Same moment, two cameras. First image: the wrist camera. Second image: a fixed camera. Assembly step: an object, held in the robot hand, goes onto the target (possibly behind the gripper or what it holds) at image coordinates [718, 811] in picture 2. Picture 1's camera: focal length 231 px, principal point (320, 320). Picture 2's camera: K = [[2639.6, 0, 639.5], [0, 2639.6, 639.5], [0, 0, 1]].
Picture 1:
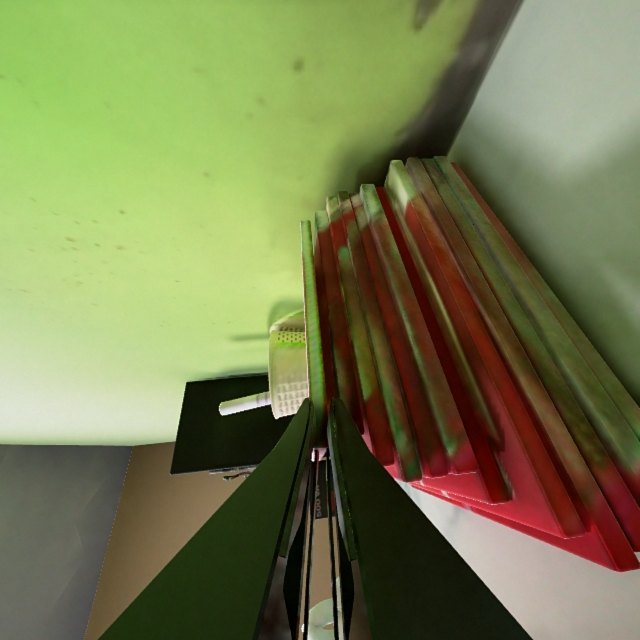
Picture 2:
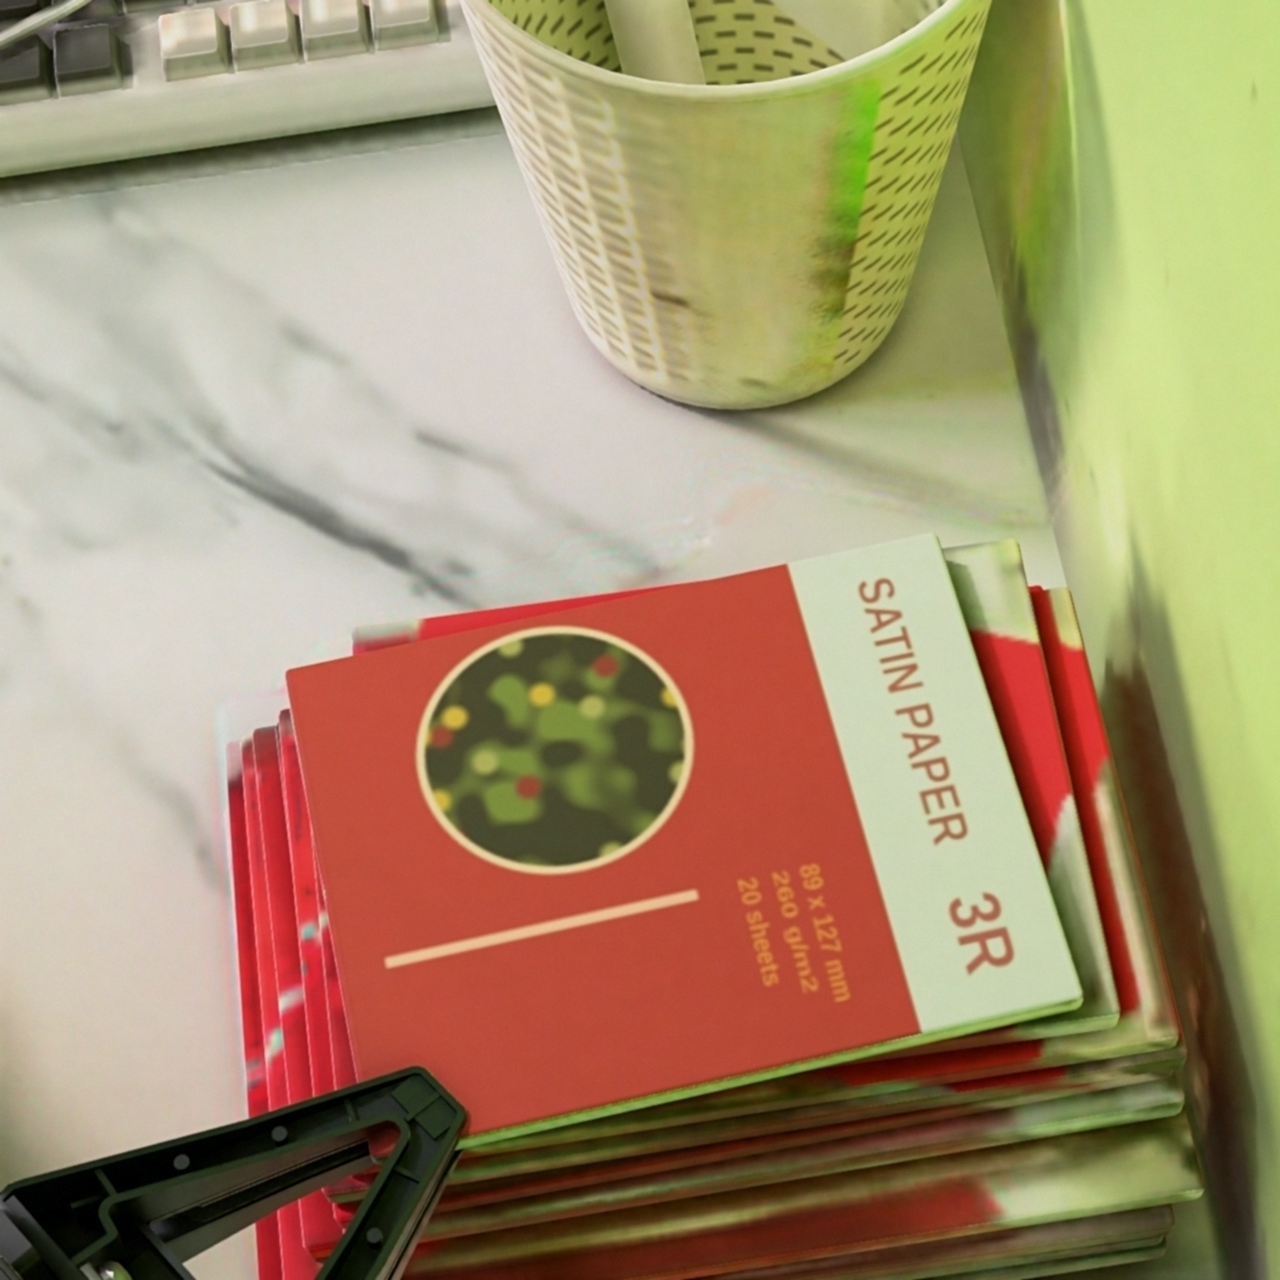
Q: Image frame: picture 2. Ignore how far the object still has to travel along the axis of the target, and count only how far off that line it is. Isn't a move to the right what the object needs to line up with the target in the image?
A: Yes
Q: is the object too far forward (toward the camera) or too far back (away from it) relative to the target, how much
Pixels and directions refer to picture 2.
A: too far forward, 7.6 mm
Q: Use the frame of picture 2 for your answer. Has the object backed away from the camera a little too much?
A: No
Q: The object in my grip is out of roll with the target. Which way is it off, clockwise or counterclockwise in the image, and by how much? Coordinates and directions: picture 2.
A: Counterclockwise, by 5.6°.
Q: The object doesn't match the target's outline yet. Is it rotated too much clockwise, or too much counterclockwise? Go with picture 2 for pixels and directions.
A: It's rotated too much counterclockwise.
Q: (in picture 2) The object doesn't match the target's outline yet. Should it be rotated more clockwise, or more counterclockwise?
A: It should be rotated more clockwise.
